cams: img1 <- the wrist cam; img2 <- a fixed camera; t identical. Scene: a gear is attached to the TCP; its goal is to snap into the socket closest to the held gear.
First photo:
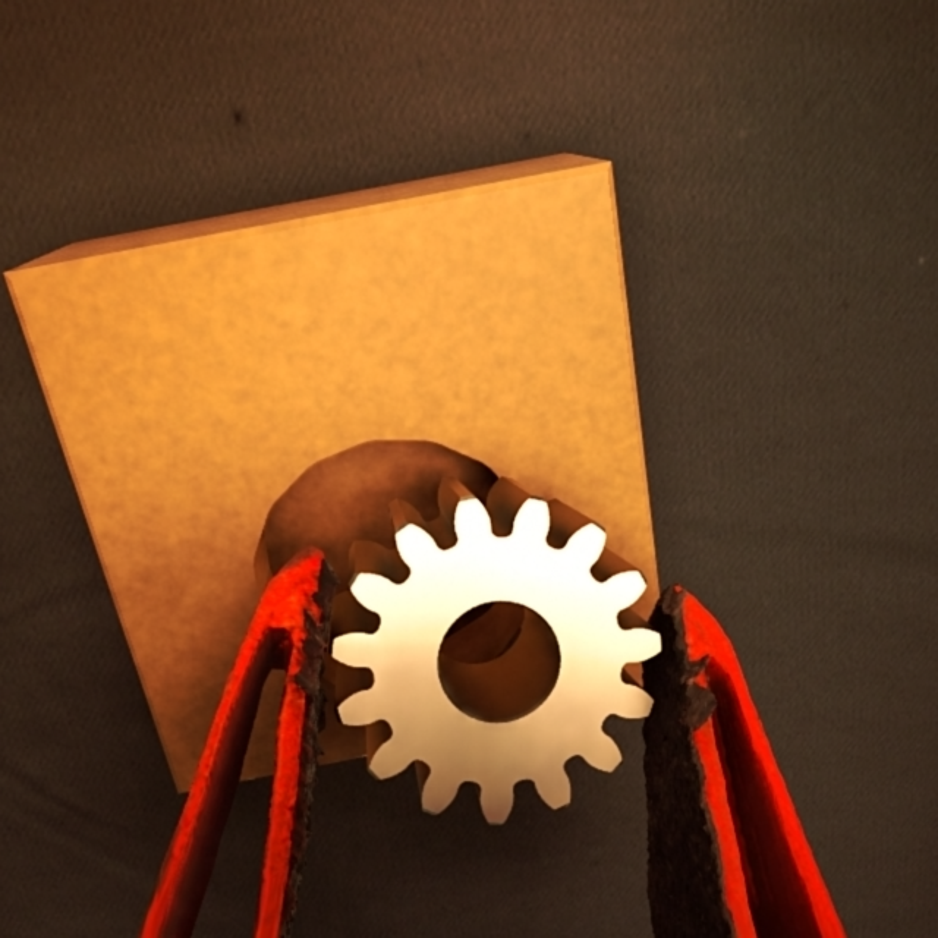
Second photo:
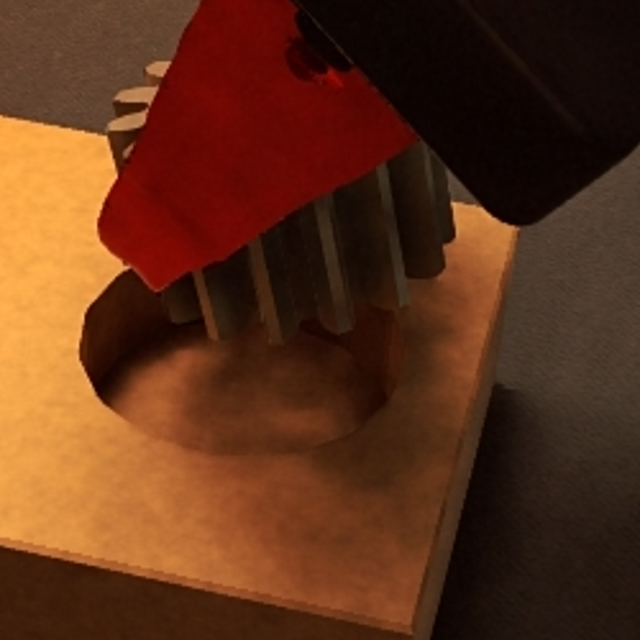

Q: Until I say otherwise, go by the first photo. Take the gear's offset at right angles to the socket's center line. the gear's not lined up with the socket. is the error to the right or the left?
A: to the right

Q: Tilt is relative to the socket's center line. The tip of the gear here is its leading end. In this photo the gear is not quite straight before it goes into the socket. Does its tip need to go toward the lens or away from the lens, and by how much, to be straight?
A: Toward the lens, 14°

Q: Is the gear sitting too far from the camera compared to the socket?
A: Yes

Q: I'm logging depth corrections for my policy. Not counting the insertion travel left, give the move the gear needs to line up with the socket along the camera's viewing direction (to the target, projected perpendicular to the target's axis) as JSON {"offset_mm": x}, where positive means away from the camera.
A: {"offset_mm": -5}

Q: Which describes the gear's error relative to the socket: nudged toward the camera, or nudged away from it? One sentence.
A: It's nudged away from the camera.

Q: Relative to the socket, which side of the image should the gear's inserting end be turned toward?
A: Right

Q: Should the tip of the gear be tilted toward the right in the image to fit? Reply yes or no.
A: yes
